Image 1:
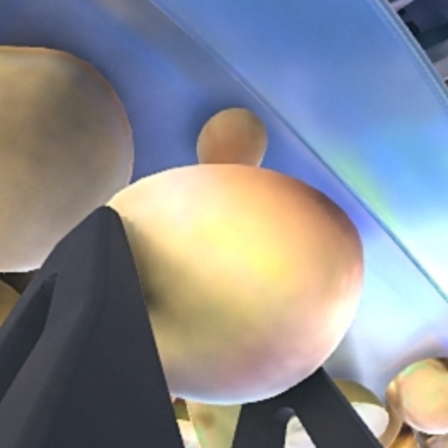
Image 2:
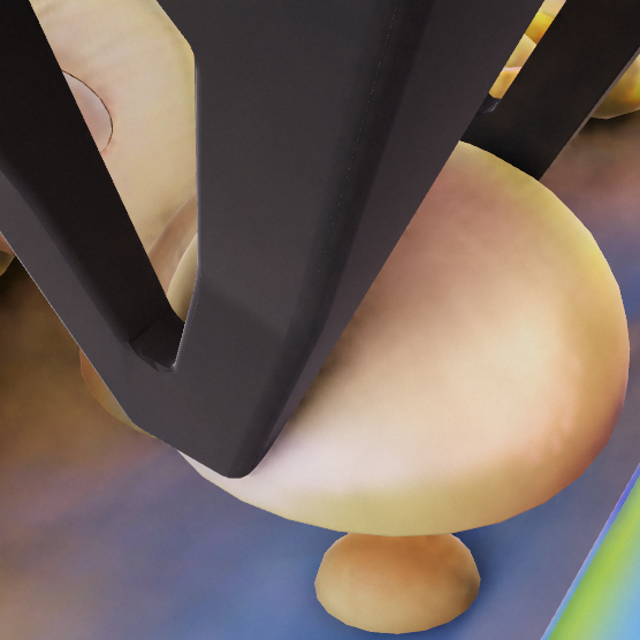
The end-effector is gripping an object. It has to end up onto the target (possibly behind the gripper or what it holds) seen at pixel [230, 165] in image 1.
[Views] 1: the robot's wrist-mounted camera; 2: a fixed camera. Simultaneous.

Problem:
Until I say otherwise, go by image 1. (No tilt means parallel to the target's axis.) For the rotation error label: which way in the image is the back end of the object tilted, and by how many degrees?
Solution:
Right, 2°

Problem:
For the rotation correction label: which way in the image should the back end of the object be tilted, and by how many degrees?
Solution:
Left, 2°

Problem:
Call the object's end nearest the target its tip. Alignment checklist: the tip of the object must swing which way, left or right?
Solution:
right
